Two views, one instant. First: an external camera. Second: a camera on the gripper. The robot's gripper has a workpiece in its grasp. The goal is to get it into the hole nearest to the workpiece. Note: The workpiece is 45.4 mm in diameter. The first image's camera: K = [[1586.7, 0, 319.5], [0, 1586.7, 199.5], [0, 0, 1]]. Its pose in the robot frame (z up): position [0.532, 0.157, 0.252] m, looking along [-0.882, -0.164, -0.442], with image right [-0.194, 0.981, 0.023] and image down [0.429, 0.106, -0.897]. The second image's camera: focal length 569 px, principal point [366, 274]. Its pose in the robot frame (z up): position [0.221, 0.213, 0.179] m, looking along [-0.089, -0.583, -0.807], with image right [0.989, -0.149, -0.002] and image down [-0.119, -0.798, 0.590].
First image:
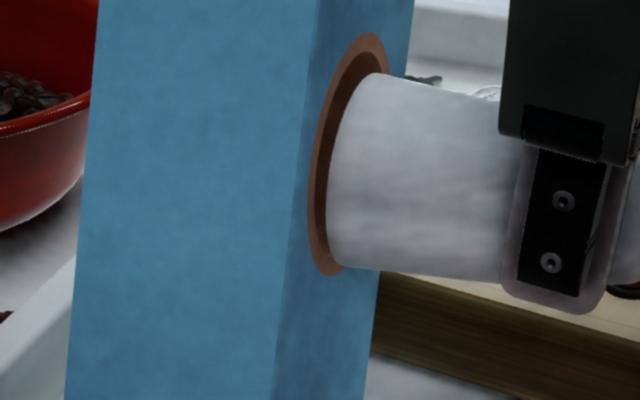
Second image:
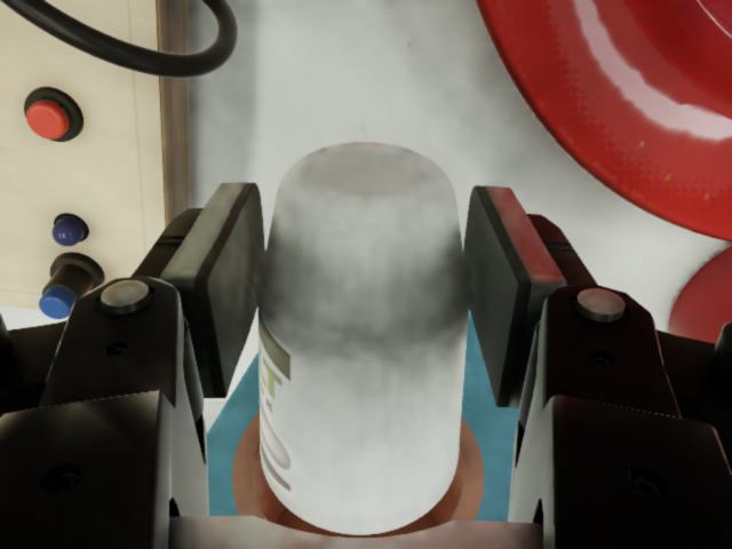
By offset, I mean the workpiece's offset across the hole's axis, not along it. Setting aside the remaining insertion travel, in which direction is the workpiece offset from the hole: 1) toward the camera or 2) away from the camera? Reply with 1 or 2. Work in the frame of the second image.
2
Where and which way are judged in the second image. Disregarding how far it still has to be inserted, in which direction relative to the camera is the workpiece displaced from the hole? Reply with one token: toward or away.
away
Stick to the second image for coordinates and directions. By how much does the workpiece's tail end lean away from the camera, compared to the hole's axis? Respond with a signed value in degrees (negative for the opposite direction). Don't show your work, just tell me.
-1
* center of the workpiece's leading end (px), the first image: [359, 169]
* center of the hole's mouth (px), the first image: [351, 154]
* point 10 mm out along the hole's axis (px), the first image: [392, 162]
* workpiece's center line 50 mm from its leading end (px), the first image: [571, 206]
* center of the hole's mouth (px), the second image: [358, 459]
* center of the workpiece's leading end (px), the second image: [359, 441]
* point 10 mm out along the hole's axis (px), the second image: [359, 431]
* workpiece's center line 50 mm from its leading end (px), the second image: [364, 268]
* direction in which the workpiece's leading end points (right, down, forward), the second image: [-0.02, 0.80, 0.60]
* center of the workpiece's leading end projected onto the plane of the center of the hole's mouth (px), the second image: [359, 447]
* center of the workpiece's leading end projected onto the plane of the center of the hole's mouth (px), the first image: [350, 167]
